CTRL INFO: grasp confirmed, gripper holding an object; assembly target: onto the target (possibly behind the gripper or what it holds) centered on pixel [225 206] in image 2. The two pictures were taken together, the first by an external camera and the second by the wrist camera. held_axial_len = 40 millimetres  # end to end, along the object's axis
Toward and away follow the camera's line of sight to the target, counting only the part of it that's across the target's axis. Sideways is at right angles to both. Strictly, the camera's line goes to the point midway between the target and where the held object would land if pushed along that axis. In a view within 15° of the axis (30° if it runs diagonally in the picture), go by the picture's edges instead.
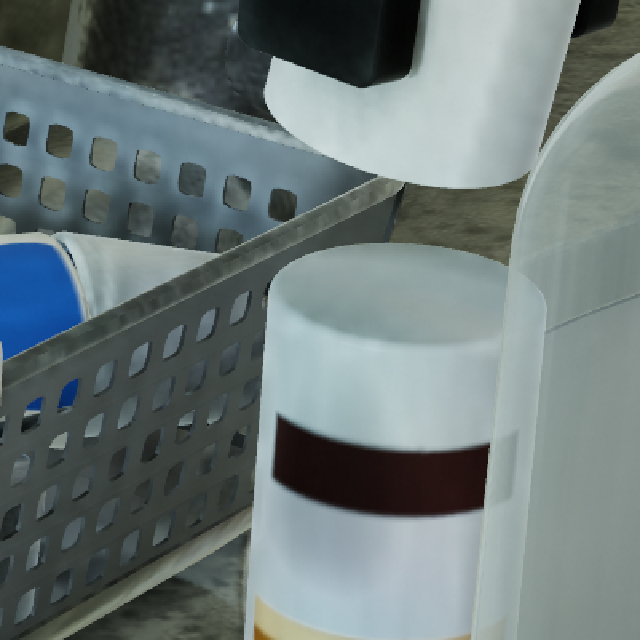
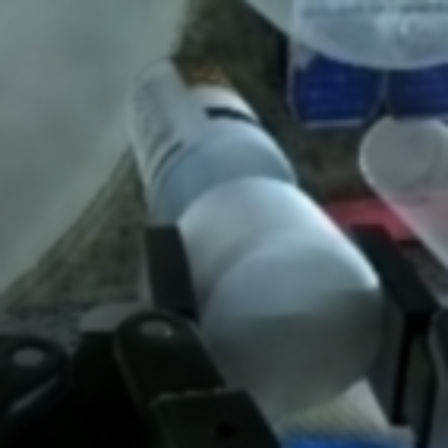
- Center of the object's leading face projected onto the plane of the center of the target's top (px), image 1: [388, 287]
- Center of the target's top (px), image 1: [410, 290]
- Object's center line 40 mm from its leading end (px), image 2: [287, 327]

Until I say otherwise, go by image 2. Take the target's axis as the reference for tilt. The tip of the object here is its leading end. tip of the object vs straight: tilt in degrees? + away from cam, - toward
+9.8°

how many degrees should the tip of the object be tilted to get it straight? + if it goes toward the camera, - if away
+9.8°
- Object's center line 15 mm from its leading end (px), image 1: [430, 11]
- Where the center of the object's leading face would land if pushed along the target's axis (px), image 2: [230, 215]

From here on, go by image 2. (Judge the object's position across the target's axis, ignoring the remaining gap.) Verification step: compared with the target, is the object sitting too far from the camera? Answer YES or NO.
YES

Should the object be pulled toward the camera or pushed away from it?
pulled
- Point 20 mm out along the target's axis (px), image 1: [423, 136]
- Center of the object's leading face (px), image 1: [401, 124]
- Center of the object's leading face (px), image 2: [249, 256]
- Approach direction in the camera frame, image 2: [-0.08, -0.38, 0.92]
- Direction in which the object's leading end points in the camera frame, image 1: [-0.22, 0.88, 0.43]

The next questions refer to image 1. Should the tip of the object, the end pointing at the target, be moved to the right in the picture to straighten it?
Yes

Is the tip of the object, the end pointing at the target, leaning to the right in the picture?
No
